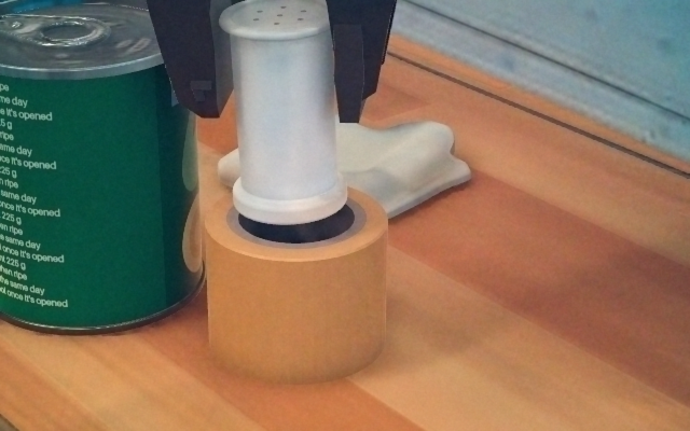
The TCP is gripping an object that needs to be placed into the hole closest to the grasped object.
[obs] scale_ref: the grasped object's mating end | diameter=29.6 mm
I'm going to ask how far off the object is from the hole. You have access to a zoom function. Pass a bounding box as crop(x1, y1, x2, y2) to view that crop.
crop(110, 20, 440, 350)
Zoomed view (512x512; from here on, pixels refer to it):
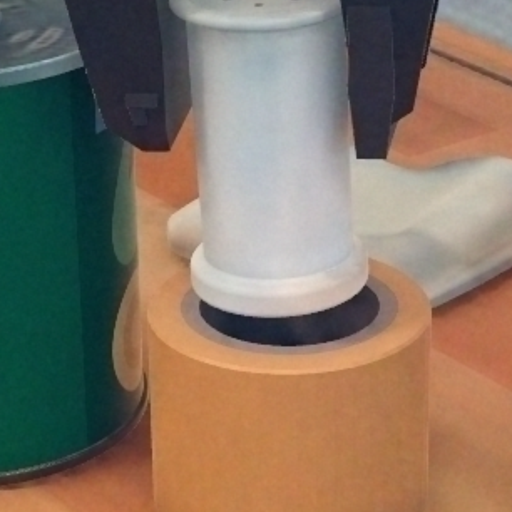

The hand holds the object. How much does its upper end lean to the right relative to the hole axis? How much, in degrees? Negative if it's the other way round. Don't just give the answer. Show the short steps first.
Bottom at (280, 280)
30 mm back along its center line: (270, 112)
If it were straight, that would be at (278, 112)
The difference has a component of 8.2 px to the left
At about 6.19 px/mm, that's 8.2 / 6.19 = 1.3 mm
Its upper end leans asin(1.3 / 30) = 2° that way, so its bottom points to the right
So: -2
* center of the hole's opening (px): (289, 305)
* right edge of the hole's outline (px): (379, 304)
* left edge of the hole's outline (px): (199, 306)
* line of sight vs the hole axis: 64 degrees
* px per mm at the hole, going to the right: 5.9
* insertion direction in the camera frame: [-0.01, 0.90, 0.44]
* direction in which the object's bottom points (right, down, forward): [0.04, 0.90, 0.43]
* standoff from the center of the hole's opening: 5.5 mm
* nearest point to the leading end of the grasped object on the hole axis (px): (289, 275)
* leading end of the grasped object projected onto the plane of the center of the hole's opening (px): (280, 310)
